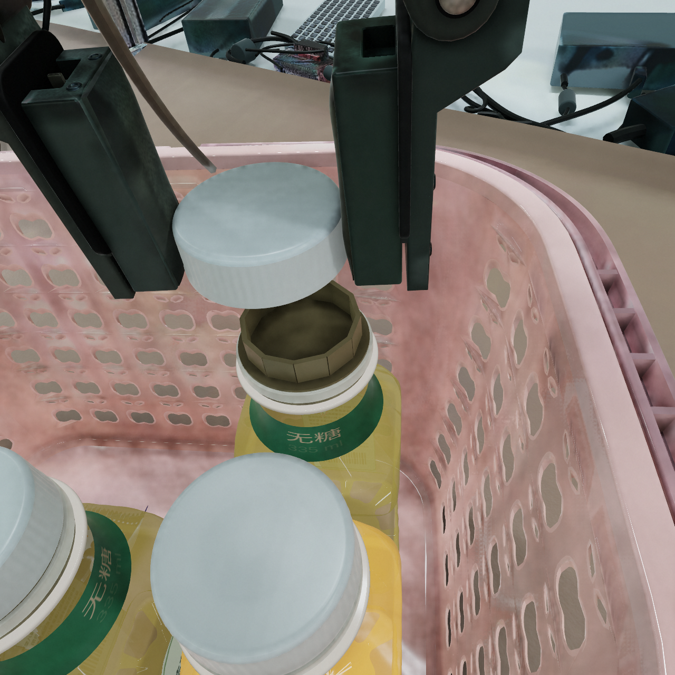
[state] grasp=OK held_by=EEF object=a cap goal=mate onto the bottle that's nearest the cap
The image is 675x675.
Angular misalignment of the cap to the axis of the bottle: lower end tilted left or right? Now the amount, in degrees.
0°

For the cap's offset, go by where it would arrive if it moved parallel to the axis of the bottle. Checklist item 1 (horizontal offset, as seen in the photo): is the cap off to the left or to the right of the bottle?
Left

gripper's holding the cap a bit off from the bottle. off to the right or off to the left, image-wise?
to the left

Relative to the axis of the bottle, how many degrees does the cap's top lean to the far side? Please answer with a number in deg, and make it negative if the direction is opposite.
-1
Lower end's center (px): (267, 251)
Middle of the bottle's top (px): (299, 316)
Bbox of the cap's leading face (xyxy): [186, 204, 349, 309]
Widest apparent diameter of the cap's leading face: 166 px
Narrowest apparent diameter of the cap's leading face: 102 px
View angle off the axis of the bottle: 46°
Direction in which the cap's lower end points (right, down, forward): [0.08, 0.66, 0.75]
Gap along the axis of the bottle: 23.3 mm
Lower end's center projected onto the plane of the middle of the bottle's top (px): (283, 320)
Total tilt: 1°
